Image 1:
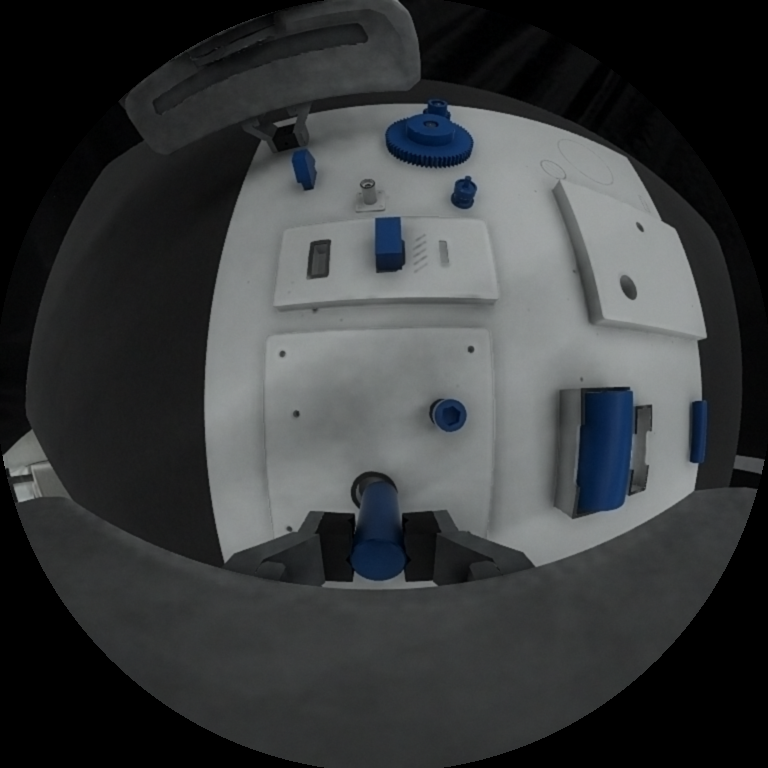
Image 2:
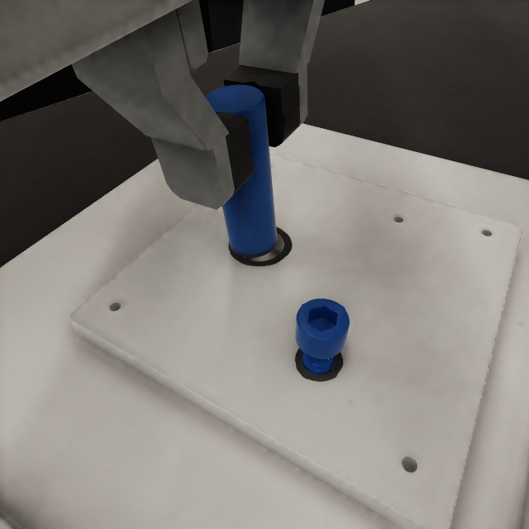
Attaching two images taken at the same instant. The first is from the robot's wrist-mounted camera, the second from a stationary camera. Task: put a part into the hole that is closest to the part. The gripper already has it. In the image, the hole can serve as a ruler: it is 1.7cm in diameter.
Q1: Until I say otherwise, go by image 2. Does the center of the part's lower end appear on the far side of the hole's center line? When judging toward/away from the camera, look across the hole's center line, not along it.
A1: no
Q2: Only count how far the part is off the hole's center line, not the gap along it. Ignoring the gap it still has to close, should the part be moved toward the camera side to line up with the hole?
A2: No
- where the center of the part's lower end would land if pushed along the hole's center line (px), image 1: (380, 494)
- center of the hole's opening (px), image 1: (374, 493)
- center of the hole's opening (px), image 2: (259, 244)
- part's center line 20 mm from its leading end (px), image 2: (247, 194)
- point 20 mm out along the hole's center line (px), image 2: (257, 196)
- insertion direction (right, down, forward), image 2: [0.02, 0.71, 0.71]
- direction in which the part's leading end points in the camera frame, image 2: [0.08, 0.67, 0.73]
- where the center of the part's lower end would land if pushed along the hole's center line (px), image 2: (253, 249)
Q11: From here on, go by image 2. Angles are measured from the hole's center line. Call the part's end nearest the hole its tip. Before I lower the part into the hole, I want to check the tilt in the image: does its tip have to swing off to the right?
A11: No
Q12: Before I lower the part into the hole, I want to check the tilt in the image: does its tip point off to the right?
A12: Yes
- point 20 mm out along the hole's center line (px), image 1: (369, 510)
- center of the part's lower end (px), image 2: (253, 241)
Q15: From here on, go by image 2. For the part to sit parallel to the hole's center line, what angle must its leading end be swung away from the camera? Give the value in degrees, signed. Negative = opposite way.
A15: -2
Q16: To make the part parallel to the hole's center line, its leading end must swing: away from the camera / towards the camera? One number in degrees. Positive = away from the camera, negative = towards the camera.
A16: -2
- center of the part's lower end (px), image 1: (380, 497)
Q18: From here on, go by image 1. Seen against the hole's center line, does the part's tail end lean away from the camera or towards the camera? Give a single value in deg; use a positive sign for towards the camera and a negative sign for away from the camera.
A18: -1
